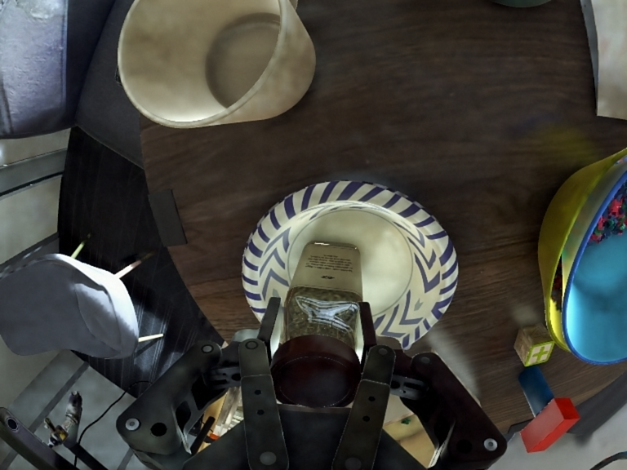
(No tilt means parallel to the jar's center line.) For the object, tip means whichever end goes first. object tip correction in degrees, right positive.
3.7
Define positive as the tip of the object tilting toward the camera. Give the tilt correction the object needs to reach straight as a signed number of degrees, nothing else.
3.9
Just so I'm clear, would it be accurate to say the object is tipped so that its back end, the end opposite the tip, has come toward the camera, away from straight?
Yes
